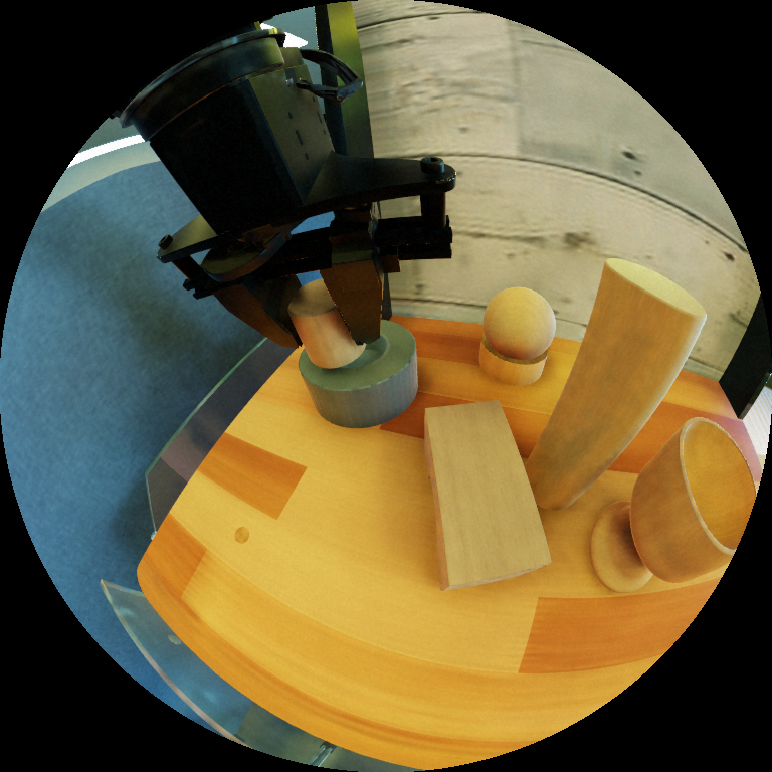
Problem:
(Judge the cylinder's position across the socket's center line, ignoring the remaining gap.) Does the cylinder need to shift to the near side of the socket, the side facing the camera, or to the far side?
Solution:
far
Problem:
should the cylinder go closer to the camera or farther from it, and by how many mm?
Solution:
farther from the camera, 5.7 mm
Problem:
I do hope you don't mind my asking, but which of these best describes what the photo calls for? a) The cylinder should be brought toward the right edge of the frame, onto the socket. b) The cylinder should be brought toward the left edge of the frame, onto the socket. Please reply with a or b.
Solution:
a
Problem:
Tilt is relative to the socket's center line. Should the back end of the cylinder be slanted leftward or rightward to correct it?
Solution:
It should be slanted rightward.
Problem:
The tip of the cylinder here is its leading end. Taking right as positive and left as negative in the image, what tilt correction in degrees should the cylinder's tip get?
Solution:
-3°
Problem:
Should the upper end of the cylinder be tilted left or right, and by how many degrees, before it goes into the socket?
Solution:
Right, 3 degrees
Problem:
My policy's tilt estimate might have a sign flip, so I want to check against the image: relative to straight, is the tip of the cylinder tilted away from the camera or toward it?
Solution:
The tip is tilted away from the camera.
